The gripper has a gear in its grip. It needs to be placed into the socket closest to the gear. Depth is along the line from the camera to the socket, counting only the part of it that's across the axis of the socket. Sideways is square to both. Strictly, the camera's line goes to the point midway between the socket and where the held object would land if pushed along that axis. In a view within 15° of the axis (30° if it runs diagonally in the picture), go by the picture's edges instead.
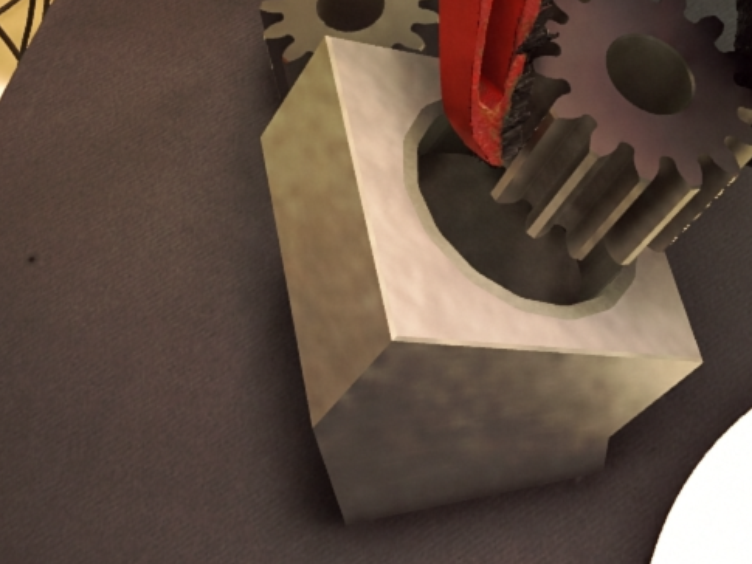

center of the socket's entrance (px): [524, 201]
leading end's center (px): [584, 158]
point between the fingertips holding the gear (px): [609, 155]
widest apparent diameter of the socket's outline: 242 px
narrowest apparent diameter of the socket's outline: 157 px
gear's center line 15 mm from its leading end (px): [622, 110]
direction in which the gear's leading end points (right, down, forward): [-0.34, 0.47, 0.81]
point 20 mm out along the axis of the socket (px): [584, 134]

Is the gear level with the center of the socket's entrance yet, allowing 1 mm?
no
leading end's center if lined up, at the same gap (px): [568, 152]
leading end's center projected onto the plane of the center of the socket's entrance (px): [539, 206]

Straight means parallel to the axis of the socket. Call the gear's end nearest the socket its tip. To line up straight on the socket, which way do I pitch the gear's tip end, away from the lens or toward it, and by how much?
Toward the lens, 10°

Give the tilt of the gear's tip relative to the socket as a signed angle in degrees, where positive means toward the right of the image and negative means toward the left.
+3°

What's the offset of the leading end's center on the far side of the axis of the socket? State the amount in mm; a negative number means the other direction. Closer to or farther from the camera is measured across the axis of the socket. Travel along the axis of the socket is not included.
1.8

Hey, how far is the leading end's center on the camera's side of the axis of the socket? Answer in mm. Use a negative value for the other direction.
-1.8
